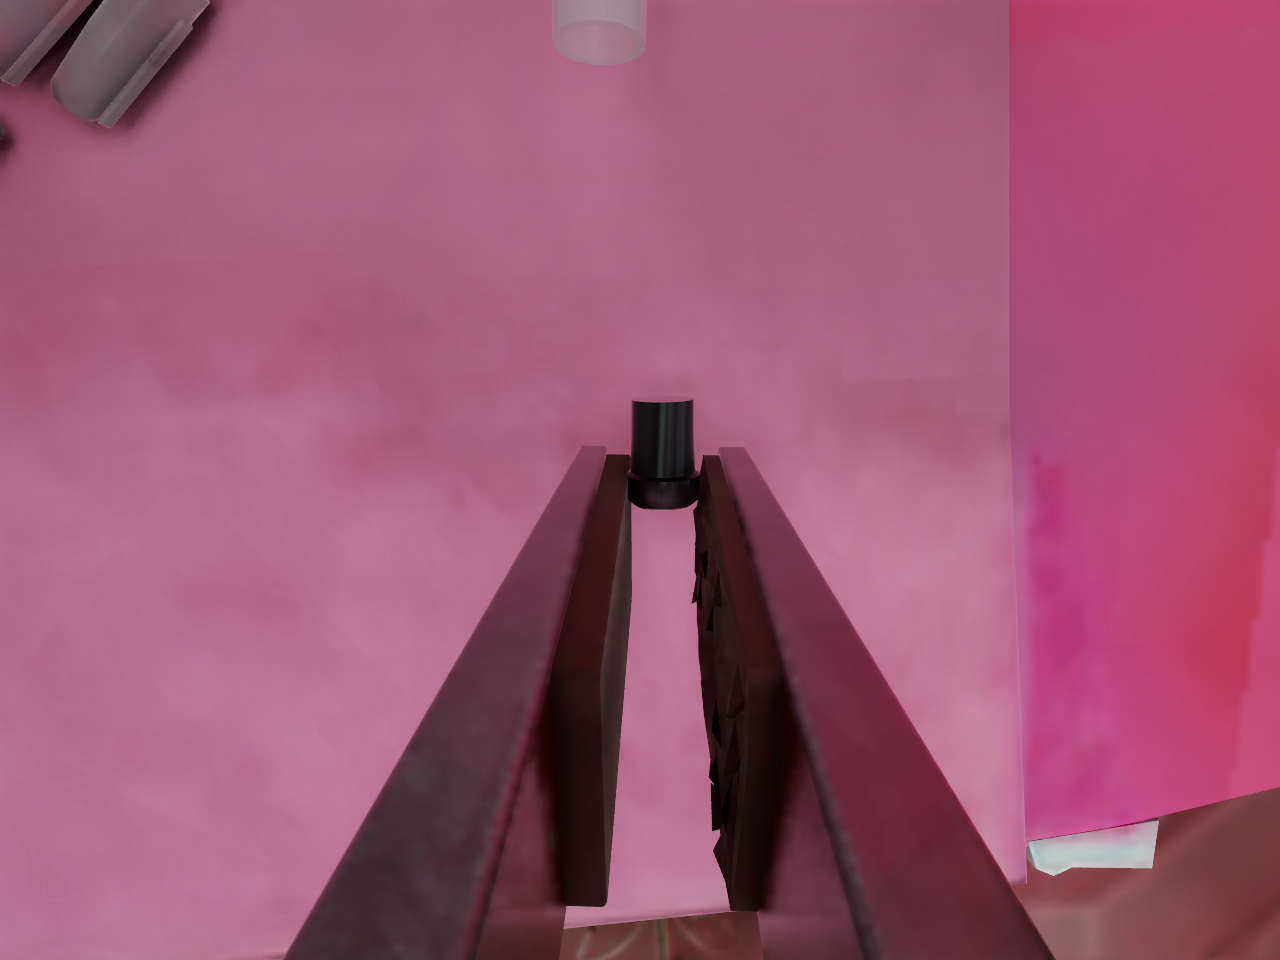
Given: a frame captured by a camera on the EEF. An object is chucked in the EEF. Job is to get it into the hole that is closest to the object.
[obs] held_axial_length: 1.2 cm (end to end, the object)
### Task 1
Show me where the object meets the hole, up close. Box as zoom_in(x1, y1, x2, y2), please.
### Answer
zoom_in(250, 0, 1020, 770)
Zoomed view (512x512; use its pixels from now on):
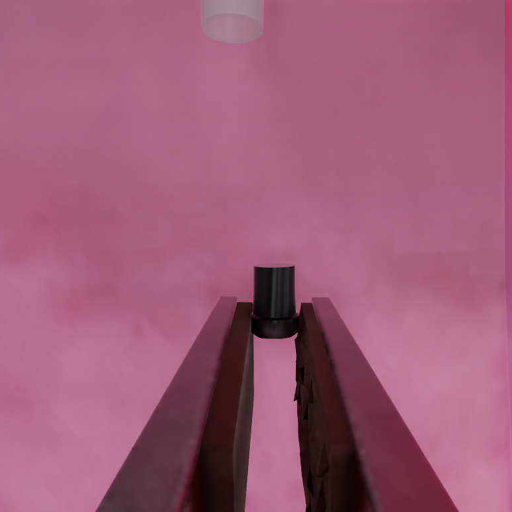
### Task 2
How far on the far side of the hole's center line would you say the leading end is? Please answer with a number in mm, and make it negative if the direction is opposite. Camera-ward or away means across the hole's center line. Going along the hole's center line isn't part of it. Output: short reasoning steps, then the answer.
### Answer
Leading end at [274, 265], hole at [232, 29]
Gap along the axis ≈ 35.8 mm
Pushed straight in, it lands at [280, 22]
Its miss has a component of 8.6 px to the near side
Scale that way ≈ 3.26 px/mm
Offset = 8.6 / 3.26 = 2.6 mm
Answer: -2.6
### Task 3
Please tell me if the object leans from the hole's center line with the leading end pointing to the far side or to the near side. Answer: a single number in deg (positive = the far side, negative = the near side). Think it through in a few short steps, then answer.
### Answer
Leading end at [274, 265]
10 mm back along its center line: [274, 323]
If it were straight, that would be at [272, 323]
The difference has a component of 0.2 px to the far side
At about 1.36 px/mm, that's 0.2 / 1.36 = 0.1 mm
Its rear end leans asin(0.1 / 10) = 1° that way, so its leading end points to the near side
Answer: -1
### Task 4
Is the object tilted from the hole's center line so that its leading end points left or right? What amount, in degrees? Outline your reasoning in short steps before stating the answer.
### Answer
Leading end at [274, 265]
10 mm back along its center line: [274, 323]
If it were straight, that would be at [272, 323]
The difference has a component of 2.0 px right
At about 5.76 px/mm, that's 2.0 / 5.76 = 0.3 mm
Its rear end leans asin(0.3 / 10) = 2° that way, so its leading end points left
Answer: left, 2 degrees
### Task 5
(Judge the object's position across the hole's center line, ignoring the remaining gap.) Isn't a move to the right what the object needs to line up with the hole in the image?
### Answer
No
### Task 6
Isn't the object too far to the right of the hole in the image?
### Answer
Yes
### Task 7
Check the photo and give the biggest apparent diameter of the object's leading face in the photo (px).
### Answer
42 px
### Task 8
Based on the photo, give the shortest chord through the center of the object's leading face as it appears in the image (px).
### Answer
5 px
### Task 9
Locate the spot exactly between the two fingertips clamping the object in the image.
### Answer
[273, 351]
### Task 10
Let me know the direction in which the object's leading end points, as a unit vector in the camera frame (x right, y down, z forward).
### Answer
[-0.02, -0.97, -0.24]
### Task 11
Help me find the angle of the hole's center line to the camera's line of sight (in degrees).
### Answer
67 degrees
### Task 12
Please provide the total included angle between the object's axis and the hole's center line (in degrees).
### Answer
2 degrees
